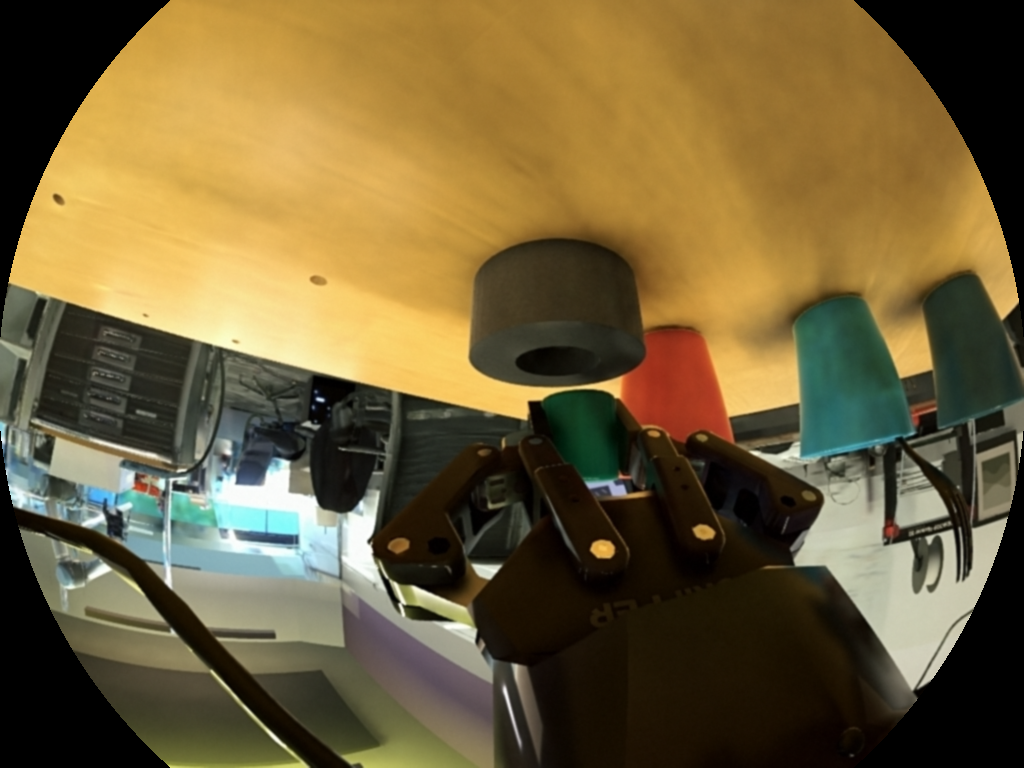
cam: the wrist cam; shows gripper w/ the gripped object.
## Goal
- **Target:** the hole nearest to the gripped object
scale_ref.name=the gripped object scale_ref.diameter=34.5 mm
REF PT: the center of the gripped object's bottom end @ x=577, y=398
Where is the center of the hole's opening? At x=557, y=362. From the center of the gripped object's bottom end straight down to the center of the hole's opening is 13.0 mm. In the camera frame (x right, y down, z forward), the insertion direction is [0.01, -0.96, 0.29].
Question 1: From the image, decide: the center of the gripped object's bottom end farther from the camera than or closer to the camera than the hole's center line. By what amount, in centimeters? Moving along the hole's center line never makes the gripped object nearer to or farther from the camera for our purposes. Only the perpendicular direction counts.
1.37 cm farther
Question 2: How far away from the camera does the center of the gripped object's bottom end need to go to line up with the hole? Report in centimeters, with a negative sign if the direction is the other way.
-1.37
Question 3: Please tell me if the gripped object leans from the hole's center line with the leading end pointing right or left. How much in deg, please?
1 degree left
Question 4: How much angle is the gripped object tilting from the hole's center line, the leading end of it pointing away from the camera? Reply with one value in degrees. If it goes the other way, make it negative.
1
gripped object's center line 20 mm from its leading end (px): x=580, y=441
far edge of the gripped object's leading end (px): x=577, y=408
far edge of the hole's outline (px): x=559, y=376
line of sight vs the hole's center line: 70 degrees
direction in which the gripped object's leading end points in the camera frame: [-0.01, -0.95, 0.31]
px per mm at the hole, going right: 2.3
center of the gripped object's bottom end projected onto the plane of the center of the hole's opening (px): x=576, y=372
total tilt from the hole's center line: 2 degrees
